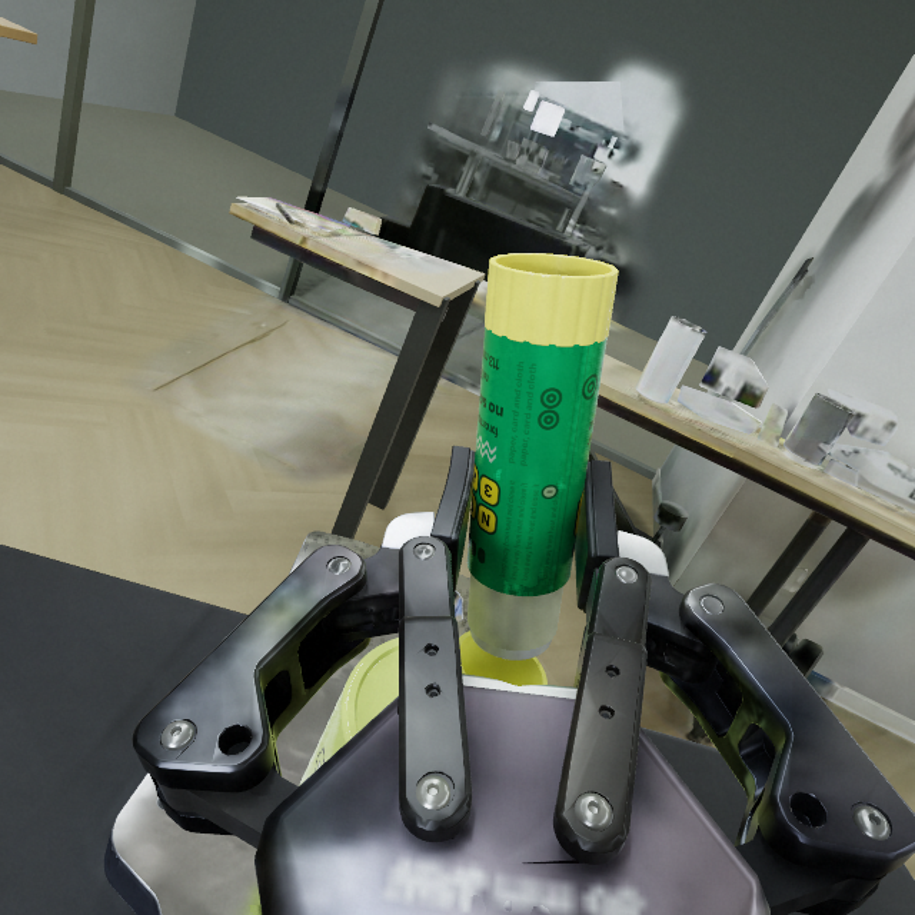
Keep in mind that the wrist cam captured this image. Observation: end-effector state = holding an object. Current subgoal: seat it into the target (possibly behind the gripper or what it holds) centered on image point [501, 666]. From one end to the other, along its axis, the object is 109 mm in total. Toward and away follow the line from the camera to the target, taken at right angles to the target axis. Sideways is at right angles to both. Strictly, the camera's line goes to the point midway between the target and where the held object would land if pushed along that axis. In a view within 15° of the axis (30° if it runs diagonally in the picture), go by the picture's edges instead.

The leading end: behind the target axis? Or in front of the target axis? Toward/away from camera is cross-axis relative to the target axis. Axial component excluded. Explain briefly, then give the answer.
Leading end at (510, 633), target at (501, 666)
Gap along the axis ≈ 10.1 mm
Pushed straight in, it lands at (497, 656)
Its miss has a component of 6.3 px away from the viewer
Scale that way ≈ 2.08 px/mm
Offset = 6.3 / 2.08 = 3.0 mm
Final answer: Behind
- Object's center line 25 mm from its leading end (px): (518, 564)
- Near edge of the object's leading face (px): (497, 658)
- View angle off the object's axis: 51°
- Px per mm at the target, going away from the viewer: 2.1
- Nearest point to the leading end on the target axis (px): (514, 642)
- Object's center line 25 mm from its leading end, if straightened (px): (545, 570)
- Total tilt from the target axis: 18°
